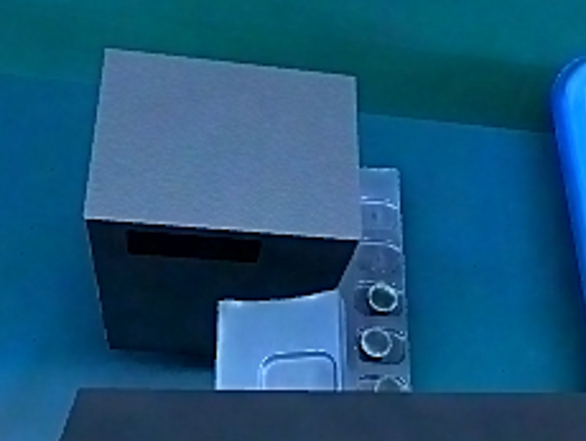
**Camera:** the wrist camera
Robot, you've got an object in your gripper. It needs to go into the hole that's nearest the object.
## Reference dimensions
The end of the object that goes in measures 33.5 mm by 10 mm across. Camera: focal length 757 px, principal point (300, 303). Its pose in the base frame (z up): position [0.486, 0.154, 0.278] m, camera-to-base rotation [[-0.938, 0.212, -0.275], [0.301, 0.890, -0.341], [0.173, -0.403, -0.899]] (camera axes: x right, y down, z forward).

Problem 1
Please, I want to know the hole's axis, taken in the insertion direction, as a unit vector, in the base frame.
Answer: [-0.30, -0.95, 0.00]

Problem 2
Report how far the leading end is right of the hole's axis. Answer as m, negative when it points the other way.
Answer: 0.0248

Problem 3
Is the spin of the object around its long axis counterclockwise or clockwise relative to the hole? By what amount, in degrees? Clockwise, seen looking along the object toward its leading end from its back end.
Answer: 21° counterclockwise

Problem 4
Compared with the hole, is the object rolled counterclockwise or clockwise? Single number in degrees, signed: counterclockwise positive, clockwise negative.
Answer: 21

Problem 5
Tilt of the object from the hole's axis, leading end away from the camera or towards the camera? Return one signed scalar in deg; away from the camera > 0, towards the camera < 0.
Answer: -1

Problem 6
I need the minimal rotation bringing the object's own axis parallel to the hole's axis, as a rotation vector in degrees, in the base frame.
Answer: [1, 0, -1]

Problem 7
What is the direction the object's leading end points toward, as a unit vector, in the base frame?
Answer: [-0.29, -0.96, 0.01]
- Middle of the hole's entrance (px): (194, 247)
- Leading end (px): (281, 301)
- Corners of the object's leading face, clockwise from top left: (217, 300), (339, 288), (344, 303), (228, 314)
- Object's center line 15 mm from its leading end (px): (281, 353)
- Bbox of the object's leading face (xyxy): [217, 288, 344, 314]
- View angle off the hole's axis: 62°
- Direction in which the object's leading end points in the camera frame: [-0.01, -0.92, 0.40]
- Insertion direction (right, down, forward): [0.00, -0.91, 0.41]
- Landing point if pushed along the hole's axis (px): (282, 248)
